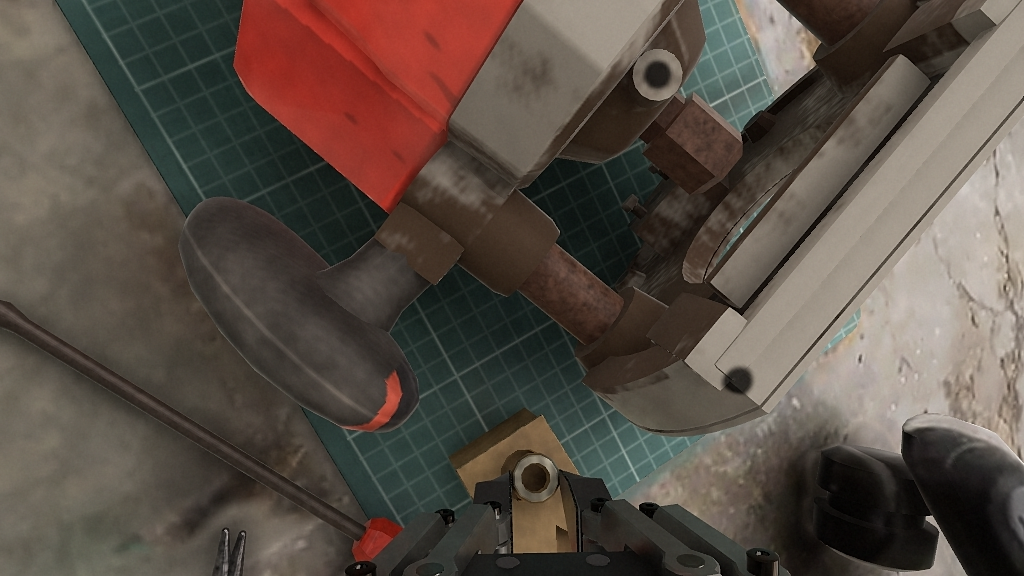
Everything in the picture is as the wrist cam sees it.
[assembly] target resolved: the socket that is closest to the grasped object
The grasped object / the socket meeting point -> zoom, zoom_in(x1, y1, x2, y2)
zoom_in(470, 410, 590, 530)
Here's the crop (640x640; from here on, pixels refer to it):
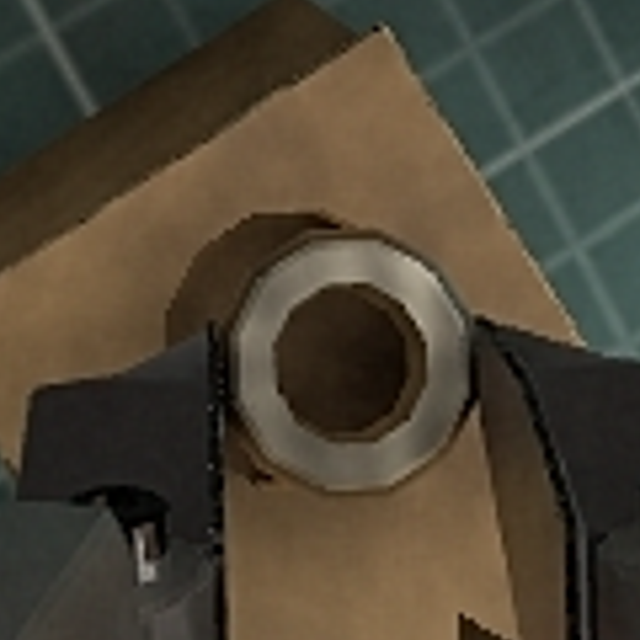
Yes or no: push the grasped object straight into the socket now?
No. Swing the grasped object's back end 5 degrees right, pivoting on its leading end. Shift the grasped object 3.0 mm left and 0.9 mm toward the top of the picture. Then push it straight in.
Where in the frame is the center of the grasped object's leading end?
(342, 362)
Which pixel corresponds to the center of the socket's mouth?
(296, 348)
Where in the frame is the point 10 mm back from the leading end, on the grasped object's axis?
(348, 363)
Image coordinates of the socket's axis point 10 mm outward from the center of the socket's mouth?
(312, 351)
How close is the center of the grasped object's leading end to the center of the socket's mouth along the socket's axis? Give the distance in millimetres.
Unclear from nearly end-on: about 0 to 21 mm. A side view would settle it.
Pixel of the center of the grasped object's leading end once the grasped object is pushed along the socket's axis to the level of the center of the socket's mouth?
(335, 361)
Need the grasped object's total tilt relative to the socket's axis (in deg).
5 degrees
